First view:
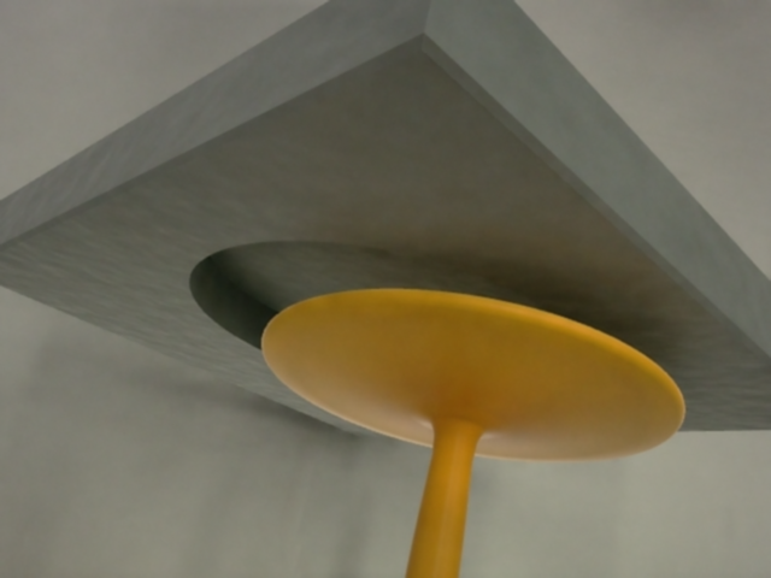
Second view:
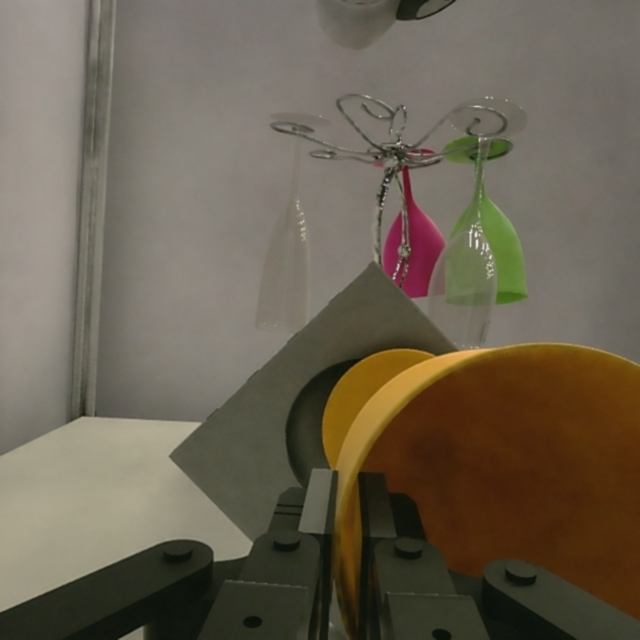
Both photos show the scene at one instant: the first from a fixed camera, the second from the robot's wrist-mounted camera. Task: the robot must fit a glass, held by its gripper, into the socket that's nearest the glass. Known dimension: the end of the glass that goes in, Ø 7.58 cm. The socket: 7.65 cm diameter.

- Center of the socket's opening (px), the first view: (381, 334)
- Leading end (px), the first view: (464, 385)
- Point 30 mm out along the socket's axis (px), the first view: (349, 487)
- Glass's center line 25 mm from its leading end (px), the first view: (441, 521)
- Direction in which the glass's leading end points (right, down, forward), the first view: [0.20, -0.88, 0.44]
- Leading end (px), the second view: (402, 429)
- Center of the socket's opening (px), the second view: (364, 437)
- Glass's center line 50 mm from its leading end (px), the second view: (424, 448)
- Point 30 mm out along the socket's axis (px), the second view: (371, 452)
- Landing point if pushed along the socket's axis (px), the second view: (399, 426)
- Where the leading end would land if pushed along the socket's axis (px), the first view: (471, 342)
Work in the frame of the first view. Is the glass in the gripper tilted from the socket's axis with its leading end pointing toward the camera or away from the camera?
Away
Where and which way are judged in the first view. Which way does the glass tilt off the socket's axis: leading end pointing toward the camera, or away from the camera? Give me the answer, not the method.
Away
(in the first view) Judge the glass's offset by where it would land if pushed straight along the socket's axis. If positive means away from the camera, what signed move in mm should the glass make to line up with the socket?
+5.7 mm
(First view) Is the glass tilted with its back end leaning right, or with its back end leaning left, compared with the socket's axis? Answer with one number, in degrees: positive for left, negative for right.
0.4
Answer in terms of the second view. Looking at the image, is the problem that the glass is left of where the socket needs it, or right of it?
It's right of it.
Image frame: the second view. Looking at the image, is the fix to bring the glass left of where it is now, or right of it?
The fix is to bring it left.
